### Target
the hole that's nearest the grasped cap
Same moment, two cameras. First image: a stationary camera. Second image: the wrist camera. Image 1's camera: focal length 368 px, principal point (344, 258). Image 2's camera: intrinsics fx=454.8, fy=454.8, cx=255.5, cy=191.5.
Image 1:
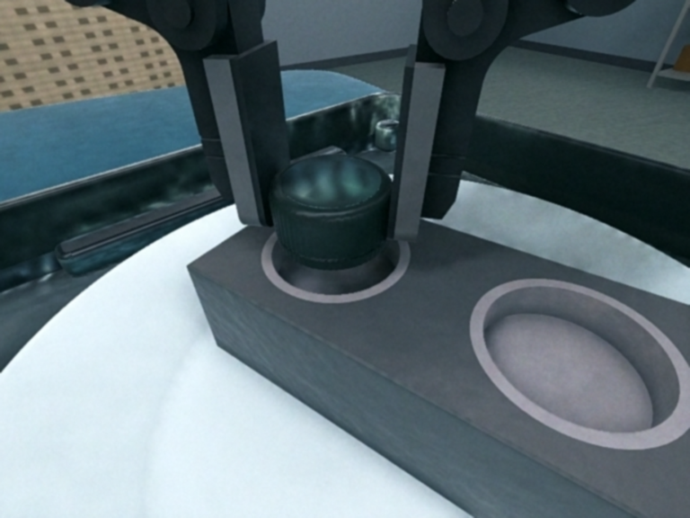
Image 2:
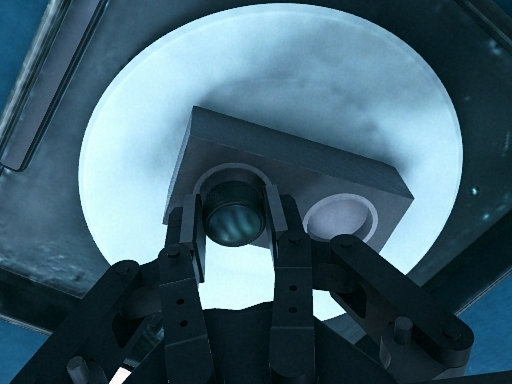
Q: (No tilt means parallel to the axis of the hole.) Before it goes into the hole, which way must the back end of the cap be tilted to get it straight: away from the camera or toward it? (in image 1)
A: The back end must be tilted 3° away from the camera.

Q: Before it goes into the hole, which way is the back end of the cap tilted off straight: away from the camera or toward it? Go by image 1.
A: The back end is tilted 3° toward the camera.

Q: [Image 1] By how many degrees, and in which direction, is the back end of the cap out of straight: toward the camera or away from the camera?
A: 3°, toward the camera
